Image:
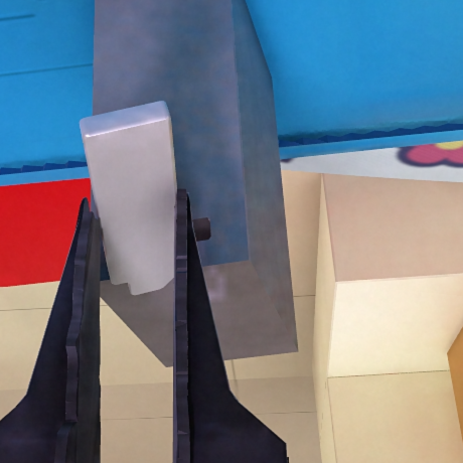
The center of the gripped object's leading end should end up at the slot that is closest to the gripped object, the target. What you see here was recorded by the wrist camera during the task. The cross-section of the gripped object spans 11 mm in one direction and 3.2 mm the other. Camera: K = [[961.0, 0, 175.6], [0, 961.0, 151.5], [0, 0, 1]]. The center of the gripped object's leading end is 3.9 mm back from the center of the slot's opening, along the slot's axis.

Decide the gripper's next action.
Swing the gripped object's tail end 12° left and 10° toward the bottom of the picture, pivoting on its leading end. Roll it 14° clockwise, as seen from its tail end. Move the gripped object 3.0 mm right and 9.9 mm toward the top of the picture. Then push it straight in.
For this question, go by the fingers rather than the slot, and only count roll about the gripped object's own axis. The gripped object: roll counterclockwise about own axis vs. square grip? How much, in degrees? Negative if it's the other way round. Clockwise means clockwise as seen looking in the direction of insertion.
15
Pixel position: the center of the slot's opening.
(174, 233)
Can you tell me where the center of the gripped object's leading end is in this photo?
(149, 283)
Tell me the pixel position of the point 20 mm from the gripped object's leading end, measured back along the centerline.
(138, 204)
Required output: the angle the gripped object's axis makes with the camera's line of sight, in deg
33°
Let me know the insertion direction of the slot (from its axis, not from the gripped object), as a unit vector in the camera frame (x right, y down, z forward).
[0.27, 0.49, 0.83]
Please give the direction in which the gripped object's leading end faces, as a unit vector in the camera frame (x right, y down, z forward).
[0.05, 0.64, 0.76]
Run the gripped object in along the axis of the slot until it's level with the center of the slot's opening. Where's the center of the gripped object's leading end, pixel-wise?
(156, 293)
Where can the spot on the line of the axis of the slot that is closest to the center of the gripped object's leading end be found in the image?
(168, 222)
